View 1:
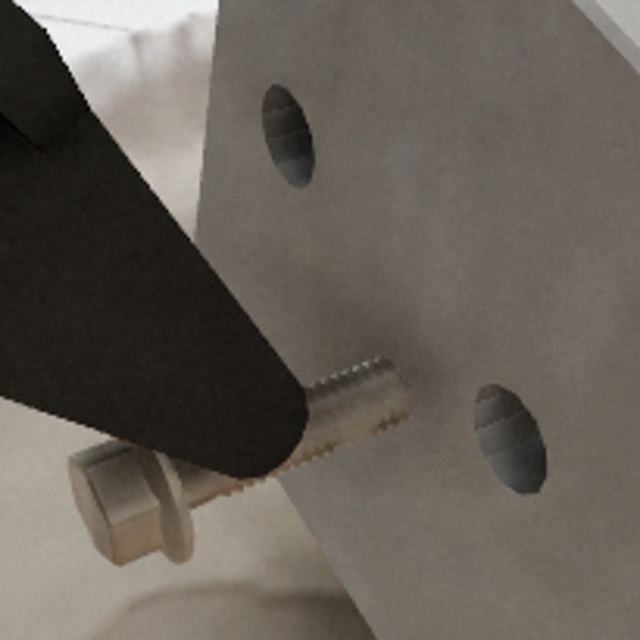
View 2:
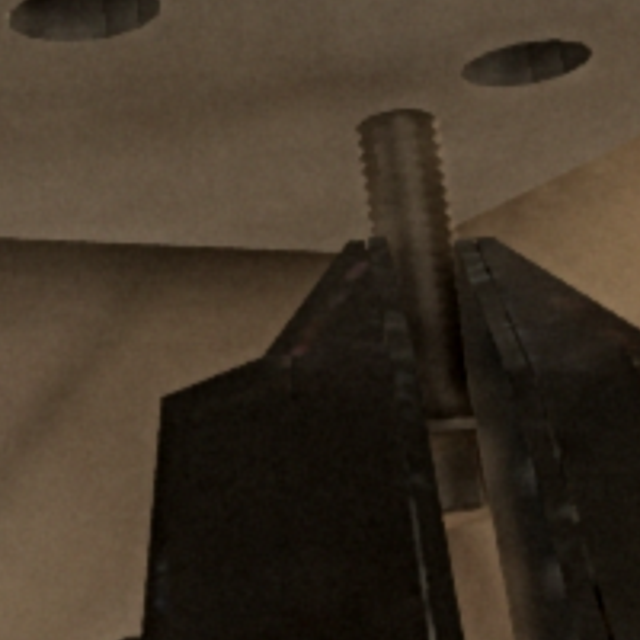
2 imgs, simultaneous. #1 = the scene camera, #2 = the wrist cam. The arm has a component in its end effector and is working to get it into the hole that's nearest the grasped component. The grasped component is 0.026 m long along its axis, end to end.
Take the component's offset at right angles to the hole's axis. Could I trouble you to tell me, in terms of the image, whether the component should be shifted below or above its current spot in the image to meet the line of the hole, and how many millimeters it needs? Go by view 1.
Below, 7.2 mm

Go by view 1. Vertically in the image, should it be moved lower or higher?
Lower

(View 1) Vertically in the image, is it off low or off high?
High

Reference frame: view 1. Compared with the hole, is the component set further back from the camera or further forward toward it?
Further back

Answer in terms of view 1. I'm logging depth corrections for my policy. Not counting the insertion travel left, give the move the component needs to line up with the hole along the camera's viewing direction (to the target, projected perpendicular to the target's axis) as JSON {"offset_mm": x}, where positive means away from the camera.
{"offset_mm": -7.1}
